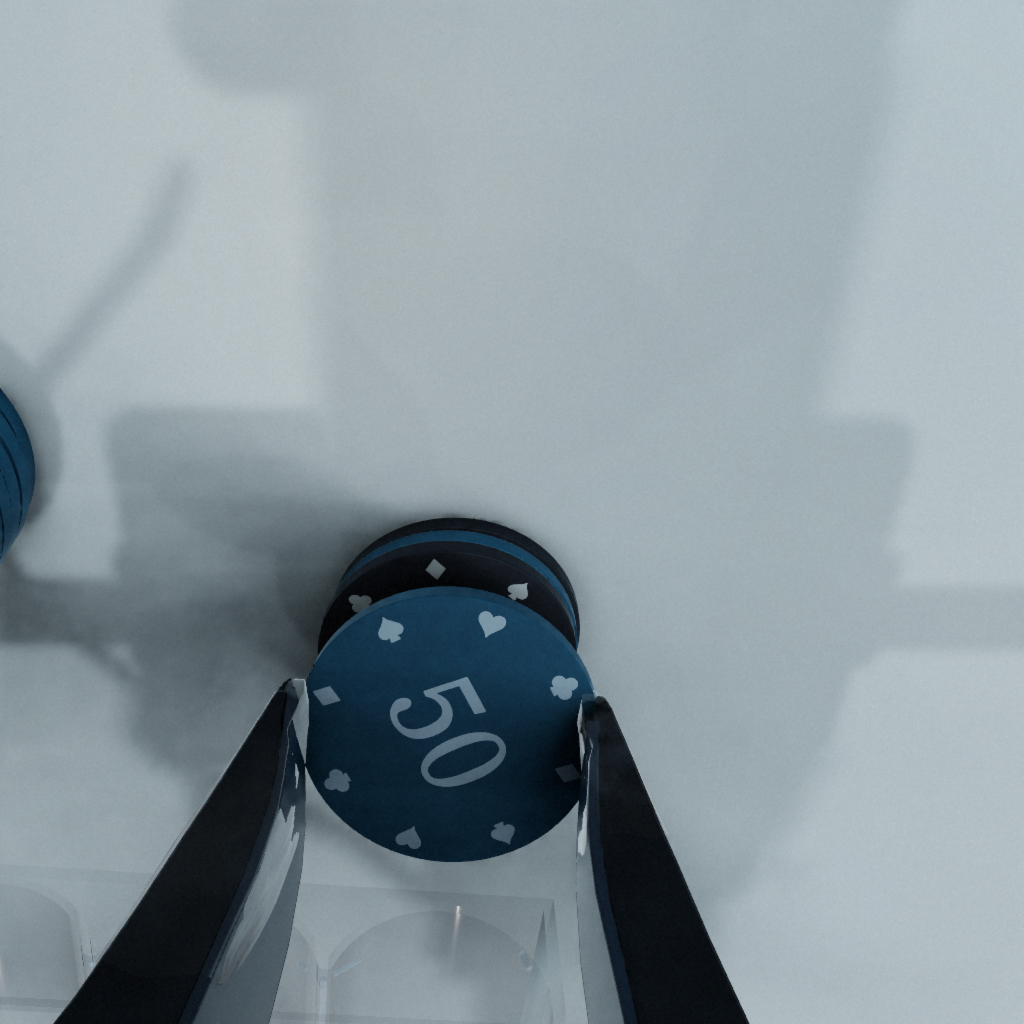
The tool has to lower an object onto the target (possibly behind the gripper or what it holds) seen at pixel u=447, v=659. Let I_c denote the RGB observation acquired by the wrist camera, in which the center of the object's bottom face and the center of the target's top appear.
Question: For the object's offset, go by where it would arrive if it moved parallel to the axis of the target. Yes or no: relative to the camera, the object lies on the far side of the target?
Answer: No
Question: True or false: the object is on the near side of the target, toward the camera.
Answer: True
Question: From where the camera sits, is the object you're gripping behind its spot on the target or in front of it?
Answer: In front
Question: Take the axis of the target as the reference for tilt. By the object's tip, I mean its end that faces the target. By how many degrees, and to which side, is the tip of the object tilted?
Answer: 3° to the right
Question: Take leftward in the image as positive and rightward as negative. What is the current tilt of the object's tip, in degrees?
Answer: -3°
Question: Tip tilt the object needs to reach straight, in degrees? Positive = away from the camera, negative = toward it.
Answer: -12°
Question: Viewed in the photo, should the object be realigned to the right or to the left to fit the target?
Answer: Left
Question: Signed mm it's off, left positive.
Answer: -0.7 mm
